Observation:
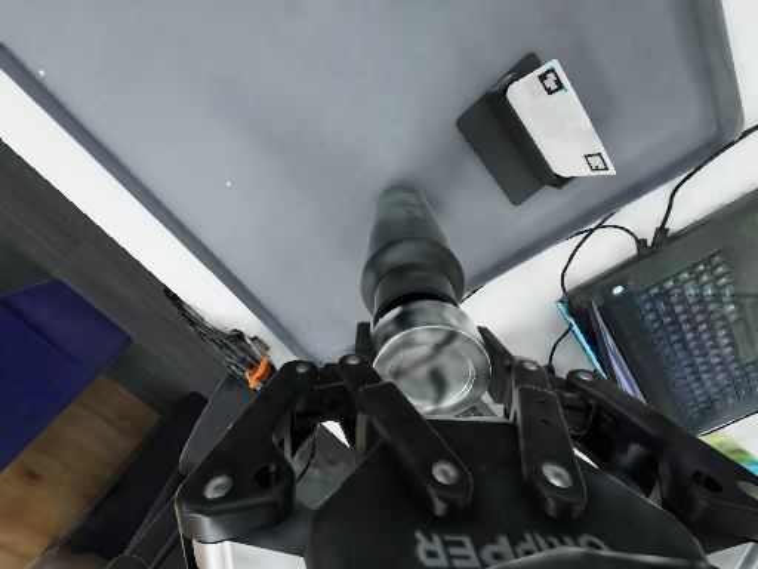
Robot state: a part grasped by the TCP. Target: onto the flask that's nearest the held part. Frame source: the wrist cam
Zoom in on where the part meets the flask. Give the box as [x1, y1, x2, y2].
[330, 220, 530, 420]
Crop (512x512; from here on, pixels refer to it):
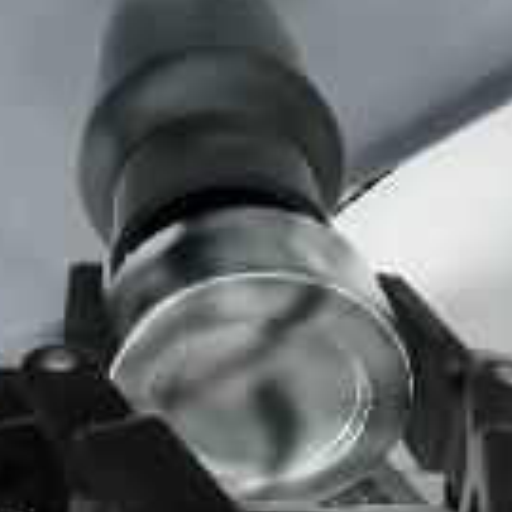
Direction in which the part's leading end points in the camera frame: [-0.02, -0.45, 0.89]
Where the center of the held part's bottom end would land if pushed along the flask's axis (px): (232, 291)
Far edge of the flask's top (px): (239, 363)
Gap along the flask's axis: 12.6 mm
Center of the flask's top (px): (225, 274)
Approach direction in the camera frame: [0.02, -0.45, 0.89]
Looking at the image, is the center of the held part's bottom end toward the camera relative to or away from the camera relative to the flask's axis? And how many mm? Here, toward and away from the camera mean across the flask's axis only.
Away, 4.5 mm
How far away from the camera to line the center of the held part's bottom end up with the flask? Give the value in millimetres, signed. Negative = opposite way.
-4.5
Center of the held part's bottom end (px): (238, 328)
